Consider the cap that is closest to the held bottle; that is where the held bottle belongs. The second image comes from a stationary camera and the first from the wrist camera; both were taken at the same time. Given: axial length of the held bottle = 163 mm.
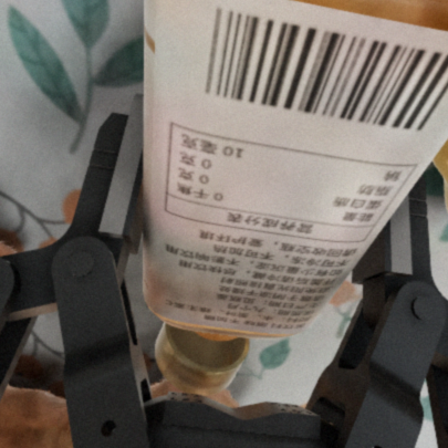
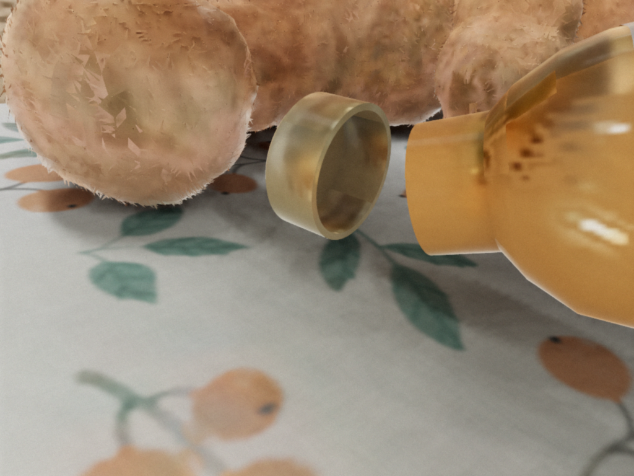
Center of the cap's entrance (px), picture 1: x=208, y=331
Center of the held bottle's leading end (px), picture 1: x=220, y=298
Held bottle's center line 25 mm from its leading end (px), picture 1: x=228, y=271
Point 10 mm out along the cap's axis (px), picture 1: x=216, y=316
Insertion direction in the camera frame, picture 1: [-0.38, 0.83, 0.41]
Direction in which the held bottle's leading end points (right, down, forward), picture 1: [-0.18, 0.67, 0.72]
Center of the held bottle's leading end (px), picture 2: x=427, y=189
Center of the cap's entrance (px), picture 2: x=354, y=173
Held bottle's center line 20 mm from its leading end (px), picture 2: x=506, y=180
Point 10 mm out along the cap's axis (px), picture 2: x=385, y=183
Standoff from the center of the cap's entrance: 21.7 mm
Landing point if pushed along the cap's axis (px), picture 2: x=359, y=168
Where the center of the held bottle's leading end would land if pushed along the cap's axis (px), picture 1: x=203, y=332
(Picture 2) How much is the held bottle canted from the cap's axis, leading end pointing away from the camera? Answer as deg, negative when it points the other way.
-3
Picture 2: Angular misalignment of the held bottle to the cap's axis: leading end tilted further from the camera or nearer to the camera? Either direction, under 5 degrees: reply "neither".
neither
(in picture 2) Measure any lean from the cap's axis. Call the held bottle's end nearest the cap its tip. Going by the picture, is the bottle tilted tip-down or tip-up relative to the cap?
tip-down
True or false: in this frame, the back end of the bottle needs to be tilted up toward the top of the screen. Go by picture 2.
False
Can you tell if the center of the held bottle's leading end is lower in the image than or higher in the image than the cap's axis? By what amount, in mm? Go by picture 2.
2.0 mm higher
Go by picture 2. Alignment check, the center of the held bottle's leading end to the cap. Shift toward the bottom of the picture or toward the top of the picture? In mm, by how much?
2.0 mm down
